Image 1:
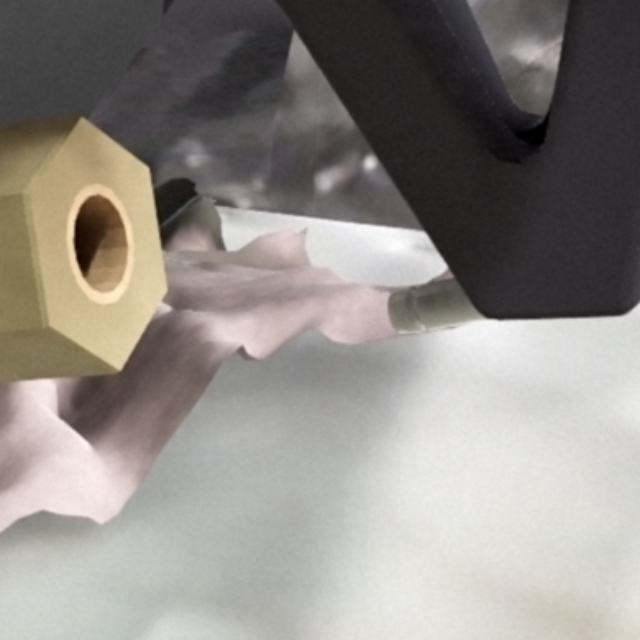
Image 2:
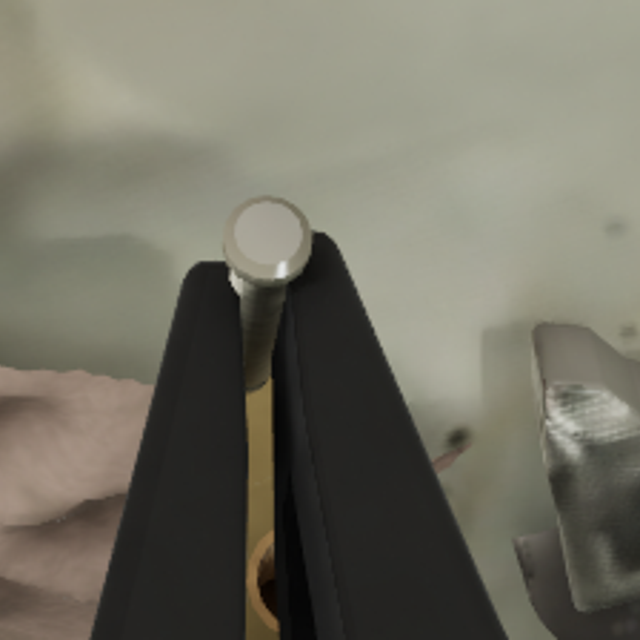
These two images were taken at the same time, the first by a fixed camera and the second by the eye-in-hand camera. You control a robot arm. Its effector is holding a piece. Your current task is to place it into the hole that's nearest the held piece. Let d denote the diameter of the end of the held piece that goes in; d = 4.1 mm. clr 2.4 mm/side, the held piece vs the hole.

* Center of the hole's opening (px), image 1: [101, 243]
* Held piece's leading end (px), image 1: [397, 312]
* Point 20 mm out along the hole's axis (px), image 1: [295, 222]
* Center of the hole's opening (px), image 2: [304, 579]
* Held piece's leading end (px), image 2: [245, 373]
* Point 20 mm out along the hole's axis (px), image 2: [328, 518]
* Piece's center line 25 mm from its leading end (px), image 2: [264, 260]
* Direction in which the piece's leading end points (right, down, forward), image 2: [-0.07, 0.47, 0.88]
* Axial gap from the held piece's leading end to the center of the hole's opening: 24.3 mm
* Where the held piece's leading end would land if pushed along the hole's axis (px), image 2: [231, 467]
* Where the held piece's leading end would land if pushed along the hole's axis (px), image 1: [163, 333]

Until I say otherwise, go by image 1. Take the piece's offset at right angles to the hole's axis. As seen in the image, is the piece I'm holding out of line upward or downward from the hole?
downward

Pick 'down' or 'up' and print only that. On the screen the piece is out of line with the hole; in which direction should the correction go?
up

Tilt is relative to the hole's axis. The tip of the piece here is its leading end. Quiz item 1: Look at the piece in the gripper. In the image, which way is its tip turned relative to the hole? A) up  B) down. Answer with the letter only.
B

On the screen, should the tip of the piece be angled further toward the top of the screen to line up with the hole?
Yes

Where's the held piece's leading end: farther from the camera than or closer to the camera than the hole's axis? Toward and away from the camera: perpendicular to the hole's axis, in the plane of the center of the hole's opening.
Farther

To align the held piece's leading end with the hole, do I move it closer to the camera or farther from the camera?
Closer

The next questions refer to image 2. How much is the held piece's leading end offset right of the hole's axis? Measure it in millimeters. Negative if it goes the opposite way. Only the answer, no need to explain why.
-9.5

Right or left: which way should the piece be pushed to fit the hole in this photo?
It should be pushed to the right.

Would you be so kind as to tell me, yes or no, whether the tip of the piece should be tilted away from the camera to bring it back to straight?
No

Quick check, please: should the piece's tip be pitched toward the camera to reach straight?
Yes
